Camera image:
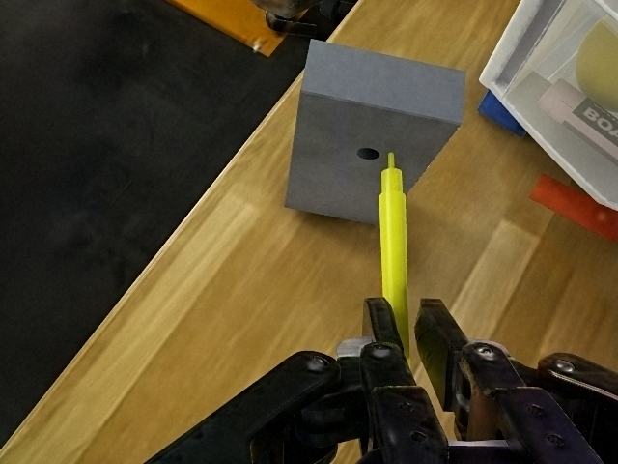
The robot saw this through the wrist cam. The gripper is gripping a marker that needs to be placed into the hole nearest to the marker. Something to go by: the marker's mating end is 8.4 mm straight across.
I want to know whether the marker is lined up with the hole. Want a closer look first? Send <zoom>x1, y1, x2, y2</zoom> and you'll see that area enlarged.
<zoom>310, 100, 470, 260</zoom>
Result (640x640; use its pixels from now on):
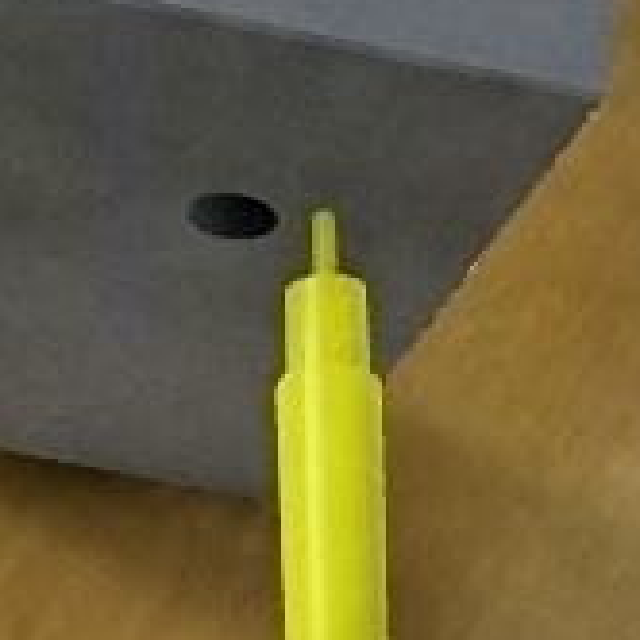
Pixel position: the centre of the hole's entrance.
(231, 216)
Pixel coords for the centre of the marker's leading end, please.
(323, 212)
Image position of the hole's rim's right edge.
(277, 221)
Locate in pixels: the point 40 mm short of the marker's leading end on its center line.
(334, 564)
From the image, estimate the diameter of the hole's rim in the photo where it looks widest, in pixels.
91 px
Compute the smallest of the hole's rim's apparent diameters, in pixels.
45 px
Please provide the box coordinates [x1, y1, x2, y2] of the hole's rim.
[186, 193, 277, 239]
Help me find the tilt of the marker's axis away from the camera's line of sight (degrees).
61°
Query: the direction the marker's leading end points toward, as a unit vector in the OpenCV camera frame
[0.03, -0.94, 0.34]
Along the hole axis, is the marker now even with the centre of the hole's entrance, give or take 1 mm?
No
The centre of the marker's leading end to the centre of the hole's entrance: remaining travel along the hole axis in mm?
7 mm
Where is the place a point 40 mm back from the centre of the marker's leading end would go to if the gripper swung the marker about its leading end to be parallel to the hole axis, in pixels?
(281, 560)
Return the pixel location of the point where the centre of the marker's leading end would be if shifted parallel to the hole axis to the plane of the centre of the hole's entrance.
(329, 155)
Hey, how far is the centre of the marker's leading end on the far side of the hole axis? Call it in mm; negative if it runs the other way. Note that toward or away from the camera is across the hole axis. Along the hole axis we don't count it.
-15
